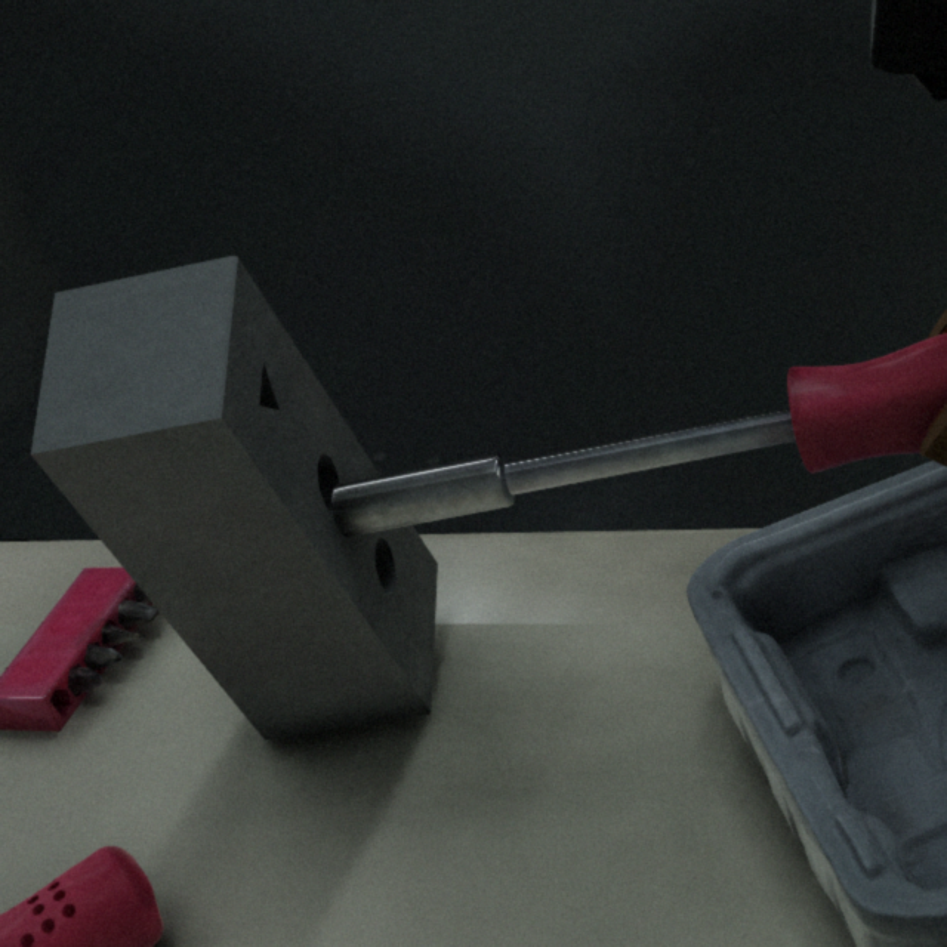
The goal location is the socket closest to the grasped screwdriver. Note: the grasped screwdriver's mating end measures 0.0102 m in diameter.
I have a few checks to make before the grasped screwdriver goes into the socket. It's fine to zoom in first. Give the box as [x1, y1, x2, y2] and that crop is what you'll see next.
[250, 360, 500, 610]
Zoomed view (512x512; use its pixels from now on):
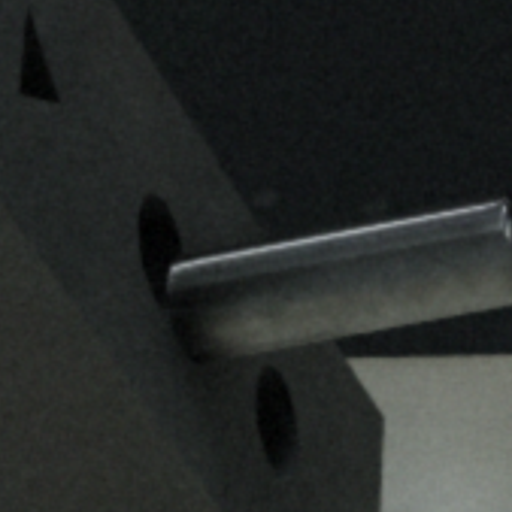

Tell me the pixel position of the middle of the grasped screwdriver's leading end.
(186, 310)

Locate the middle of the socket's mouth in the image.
(162, 253)

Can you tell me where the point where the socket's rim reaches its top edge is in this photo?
(151, 192)

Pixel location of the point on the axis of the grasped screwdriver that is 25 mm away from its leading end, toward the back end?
(441, 261)

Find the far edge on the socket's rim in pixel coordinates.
(182, 249)

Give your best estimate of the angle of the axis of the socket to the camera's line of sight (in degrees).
70°

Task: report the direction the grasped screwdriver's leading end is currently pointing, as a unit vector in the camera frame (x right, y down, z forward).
[-0.94, 0.18, 0.28]

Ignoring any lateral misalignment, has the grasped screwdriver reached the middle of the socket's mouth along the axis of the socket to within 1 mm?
yes

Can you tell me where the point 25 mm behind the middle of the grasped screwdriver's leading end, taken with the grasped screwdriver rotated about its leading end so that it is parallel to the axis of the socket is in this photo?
(441, 264)

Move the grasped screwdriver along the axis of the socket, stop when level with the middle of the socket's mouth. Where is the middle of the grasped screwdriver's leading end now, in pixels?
(183, 310)

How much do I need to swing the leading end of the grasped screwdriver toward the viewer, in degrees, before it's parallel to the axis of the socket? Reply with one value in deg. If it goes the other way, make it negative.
-1

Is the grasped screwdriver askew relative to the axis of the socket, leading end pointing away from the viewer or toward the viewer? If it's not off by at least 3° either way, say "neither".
neither

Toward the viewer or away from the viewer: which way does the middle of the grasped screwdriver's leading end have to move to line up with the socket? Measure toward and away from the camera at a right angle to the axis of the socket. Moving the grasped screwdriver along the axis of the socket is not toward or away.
toward

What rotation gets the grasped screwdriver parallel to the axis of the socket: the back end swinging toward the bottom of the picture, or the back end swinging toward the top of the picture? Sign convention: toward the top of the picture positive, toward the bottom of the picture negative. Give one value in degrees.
-1

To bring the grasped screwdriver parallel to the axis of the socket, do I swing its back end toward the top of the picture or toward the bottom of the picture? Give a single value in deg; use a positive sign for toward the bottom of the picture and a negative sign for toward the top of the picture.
1

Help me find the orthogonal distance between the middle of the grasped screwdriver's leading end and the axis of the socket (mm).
6.4 mm
